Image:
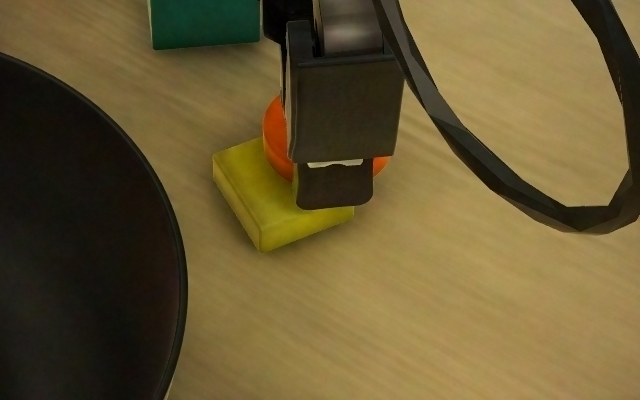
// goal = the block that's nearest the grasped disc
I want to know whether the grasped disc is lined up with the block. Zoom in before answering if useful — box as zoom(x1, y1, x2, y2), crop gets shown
zoom(180, 0, 570, 390)
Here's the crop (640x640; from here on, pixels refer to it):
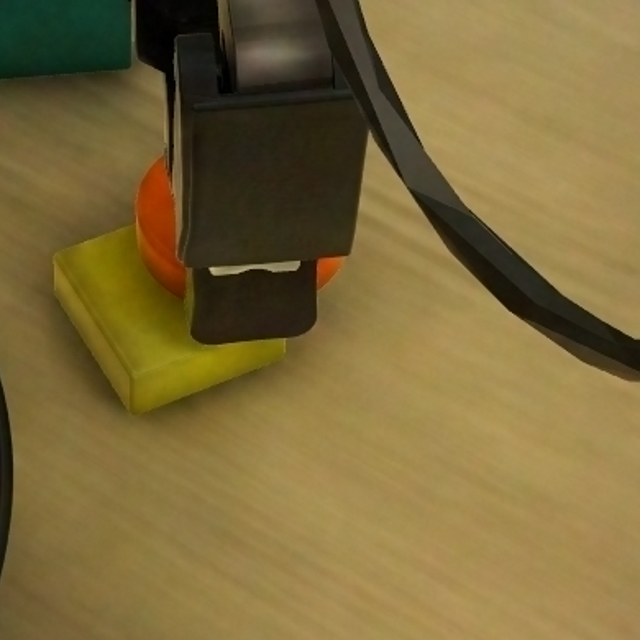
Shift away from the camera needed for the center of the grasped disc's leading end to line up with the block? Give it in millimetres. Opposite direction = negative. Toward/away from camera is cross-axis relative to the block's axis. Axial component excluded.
-9.5
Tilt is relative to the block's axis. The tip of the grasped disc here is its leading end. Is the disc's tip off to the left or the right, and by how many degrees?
The right, 3°
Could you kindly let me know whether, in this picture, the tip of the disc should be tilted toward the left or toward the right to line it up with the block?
The tip should be tilted toward the left.
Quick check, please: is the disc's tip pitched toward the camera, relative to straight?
Yes
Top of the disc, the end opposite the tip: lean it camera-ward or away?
Camera-ward
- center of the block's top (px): [169, 284]
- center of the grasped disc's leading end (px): [243, 240]
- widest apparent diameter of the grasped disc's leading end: 211 px
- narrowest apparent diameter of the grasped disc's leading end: 149 px
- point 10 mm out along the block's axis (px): [171, 245]
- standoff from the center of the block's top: 1.4 mm
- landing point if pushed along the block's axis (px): [243, 245]
